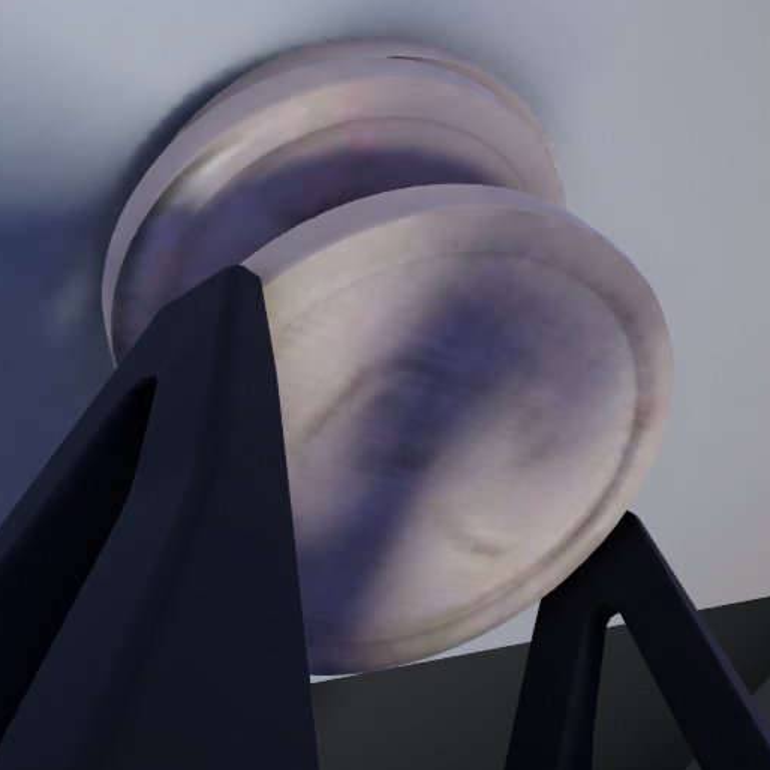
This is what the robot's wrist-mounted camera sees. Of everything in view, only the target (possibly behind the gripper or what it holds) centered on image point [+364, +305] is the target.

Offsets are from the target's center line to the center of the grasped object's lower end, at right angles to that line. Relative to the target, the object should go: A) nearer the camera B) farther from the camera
A

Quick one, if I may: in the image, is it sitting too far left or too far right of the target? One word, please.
left

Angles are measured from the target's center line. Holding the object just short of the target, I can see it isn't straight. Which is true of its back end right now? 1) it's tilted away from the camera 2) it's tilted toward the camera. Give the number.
2

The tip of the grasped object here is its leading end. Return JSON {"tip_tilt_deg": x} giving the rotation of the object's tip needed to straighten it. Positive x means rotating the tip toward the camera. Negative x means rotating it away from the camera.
{"tip_tilt_deg": 9.3}

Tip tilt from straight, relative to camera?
9.3° away from the camera.
